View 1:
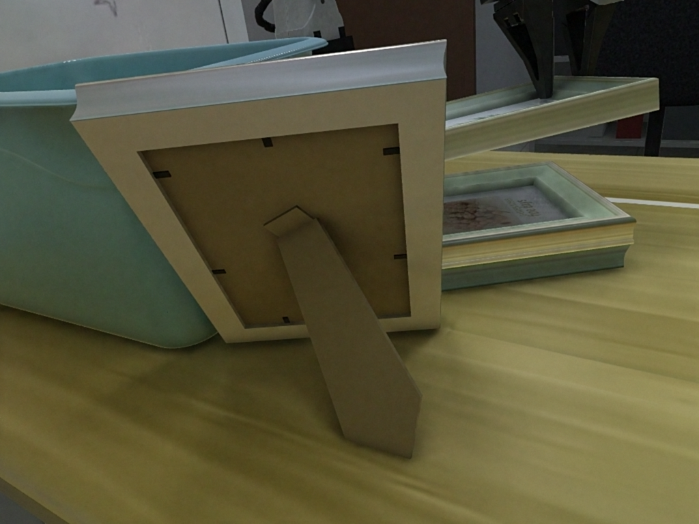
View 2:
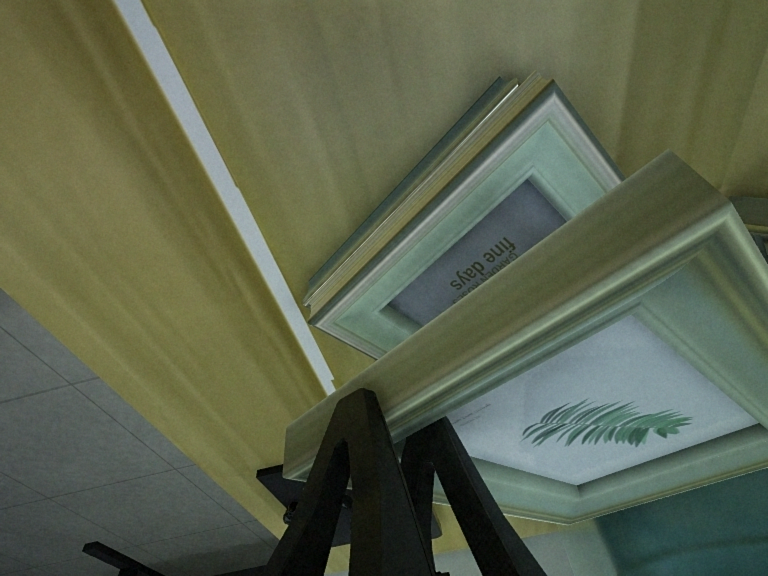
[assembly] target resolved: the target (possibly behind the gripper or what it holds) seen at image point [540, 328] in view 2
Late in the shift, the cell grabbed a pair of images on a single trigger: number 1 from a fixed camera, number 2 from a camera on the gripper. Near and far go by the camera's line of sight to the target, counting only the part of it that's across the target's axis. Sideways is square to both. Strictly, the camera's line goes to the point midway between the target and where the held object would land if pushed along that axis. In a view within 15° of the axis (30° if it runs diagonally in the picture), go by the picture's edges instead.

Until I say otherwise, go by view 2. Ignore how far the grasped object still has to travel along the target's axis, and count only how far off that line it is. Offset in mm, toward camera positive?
6 mm
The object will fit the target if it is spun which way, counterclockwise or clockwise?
clockwise
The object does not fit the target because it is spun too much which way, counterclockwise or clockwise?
counterclockwise
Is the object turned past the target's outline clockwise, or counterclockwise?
counterclockwise
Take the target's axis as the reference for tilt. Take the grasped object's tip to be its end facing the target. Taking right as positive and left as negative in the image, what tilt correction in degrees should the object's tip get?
-5°
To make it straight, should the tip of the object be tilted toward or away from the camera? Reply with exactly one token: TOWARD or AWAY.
AWAY
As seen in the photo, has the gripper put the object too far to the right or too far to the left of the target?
It has put it too far to the left.
